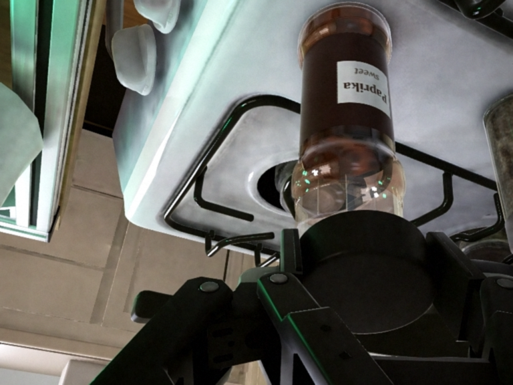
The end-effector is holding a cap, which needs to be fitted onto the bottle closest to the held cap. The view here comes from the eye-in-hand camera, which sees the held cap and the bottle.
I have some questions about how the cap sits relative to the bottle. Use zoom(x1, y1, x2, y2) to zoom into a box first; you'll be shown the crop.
zoom(250, 140, 490, 380)
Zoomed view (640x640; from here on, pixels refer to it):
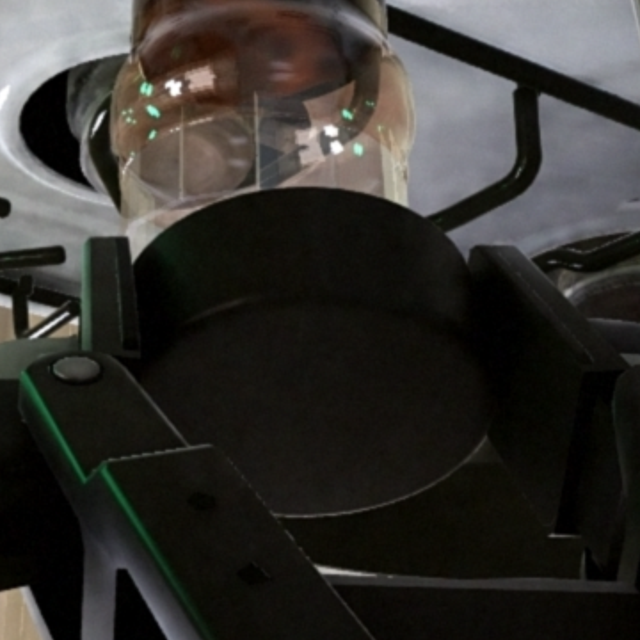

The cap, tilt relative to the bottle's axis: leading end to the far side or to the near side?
Far side

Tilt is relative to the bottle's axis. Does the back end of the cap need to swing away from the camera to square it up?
Yes

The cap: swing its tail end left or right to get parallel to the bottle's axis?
Left

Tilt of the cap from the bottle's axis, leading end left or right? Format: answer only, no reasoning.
Left

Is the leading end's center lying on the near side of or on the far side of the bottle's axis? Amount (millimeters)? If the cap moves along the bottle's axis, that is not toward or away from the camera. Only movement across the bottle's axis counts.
Near side, 5 mm

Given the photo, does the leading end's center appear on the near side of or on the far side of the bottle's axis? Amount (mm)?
Near side, 5 mm

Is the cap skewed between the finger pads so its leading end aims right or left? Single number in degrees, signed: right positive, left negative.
2
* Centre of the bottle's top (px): [261, 253]
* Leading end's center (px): [291, 310]
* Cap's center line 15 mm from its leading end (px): [302, 395]
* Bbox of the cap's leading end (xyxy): [118, 184, 473, 414]
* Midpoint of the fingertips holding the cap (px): [289, 295]
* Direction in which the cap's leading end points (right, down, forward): [0.08, -0.66, 0.75]
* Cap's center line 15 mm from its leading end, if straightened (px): [295, 412]
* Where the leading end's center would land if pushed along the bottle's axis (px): [289, 240]
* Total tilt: 19°
